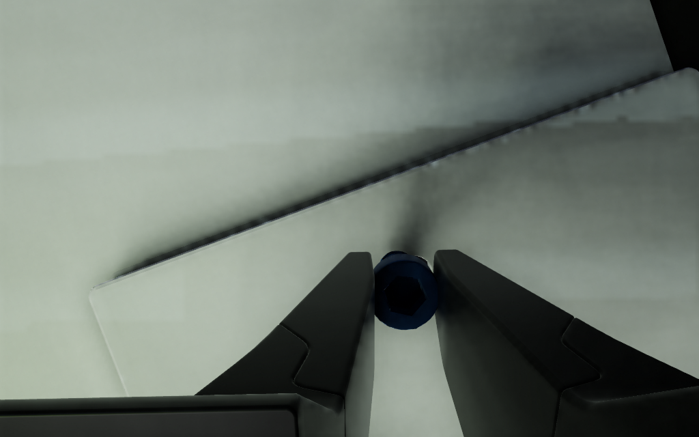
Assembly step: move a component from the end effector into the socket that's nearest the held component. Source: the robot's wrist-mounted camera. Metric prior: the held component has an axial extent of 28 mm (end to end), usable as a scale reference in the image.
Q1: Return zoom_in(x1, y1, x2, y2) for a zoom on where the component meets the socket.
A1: zoom_in(350, 210, 460, 320)
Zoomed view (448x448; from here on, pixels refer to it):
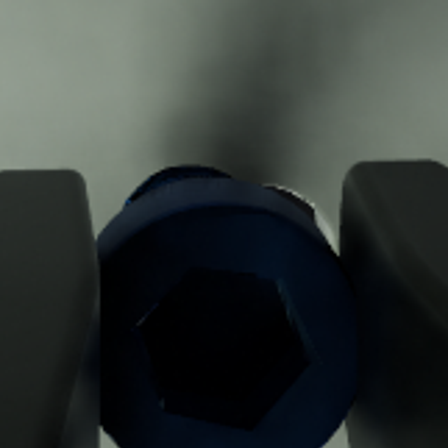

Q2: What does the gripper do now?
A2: Move the component 4.0 mm right and 2.2 mm down in the image. Then guide it straight in.
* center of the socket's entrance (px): [257, 264]
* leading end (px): [189, 236]
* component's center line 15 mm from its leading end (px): [204, 288]
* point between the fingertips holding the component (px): [184, 276]
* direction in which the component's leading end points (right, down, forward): [0.03, -0.09, 1.00]
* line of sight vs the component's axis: 10 degrees

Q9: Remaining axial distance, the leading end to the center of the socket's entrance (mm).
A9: Unclear from nearly end-on: about 0 to 11 mm. A side view would help.
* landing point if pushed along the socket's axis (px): [186, 224]
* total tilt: 1 degree
